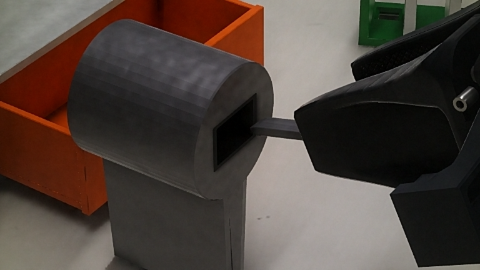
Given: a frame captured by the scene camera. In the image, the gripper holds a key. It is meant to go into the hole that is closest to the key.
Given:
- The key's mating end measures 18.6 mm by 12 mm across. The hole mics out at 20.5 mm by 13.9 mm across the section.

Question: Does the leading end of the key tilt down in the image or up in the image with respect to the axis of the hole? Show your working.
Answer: Leading end at x=255, y=125
10 mm back along its center line: x=280, y=128
If it were straight, that would be at x=281, y=135
The difference has a component of 6.1 px up in the image
At about 3.17 px/mm, that's 6.1 / 3.17 = 1.9 mm
Its tail end leans asin(1.9 / 10) = 11° that way, so its leading end points down in the image
Answer: Down

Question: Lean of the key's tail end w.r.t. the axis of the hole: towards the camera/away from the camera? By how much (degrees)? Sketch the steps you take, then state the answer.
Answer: If it were straight, the key would be seen about 63° from end-on
It's seen about 54° from end-on
Its tail end leans 63 - 54 = 9° towards the camera, so its leading end points away from the camera
Answer: 9° towards

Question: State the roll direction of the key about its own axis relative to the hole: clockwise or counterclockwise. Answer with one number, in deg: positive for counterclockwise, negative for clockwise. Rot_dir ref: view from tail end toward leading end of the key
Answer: -3

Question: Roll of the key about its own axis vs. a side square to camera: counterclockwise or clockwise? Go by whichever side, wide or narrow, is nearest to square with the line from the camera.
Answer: Counterclockwise

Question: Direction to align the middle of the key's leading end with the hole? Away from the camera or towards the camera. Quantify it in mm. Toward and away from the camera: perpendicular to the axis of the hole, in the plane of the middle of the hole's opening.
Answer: 8.4 mm towards
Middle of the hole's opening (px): x=235, y=132
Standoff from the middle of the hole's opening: 1.5 mm
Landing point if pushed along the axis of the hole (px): x=251, y=123
